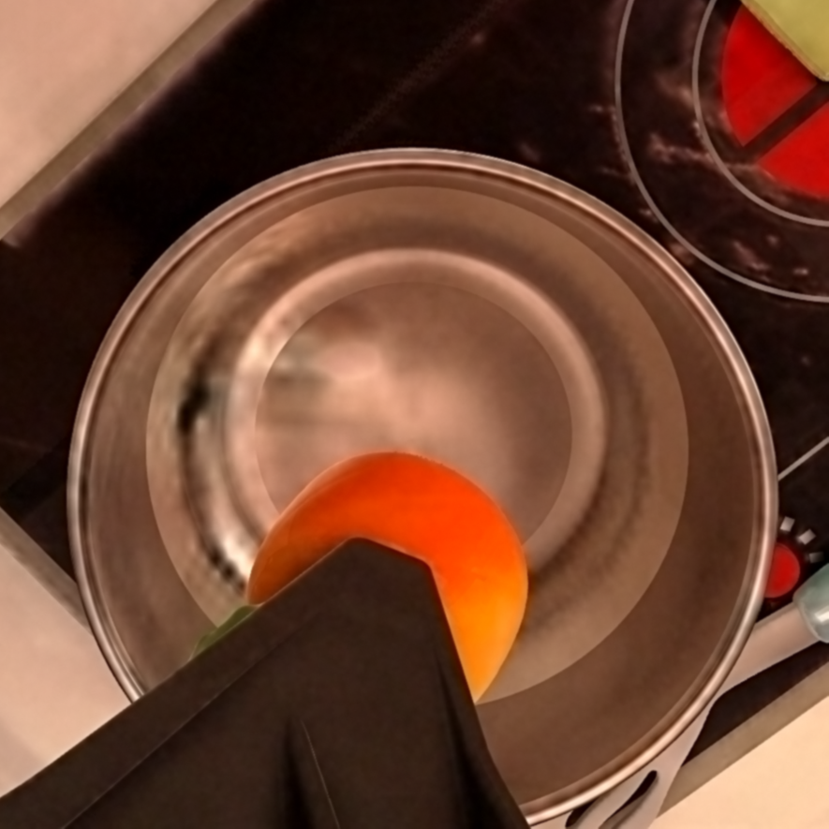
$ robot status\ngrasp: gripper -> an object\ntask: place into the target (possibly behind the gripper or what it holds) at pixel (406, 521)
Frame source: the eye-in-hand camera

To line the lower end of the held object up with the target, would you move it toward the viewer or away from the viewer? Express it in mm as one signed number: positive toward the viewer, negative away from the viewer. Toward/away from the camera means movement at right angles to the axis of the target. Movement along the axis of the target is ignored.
0.8

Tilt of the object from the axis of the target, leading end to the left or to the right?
Right

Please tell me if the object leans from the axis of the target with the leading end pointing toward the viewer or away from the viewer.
Toward

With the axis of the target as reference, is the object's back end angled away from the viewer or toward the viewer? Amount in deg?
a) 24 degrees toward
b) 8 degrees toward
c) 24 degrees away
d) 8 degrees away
d
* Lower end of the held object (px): (410, 557)
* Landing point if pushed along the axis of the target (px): (410, 526)
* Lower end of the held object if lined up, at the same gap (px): (406, 552)
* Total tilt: 21 degrees
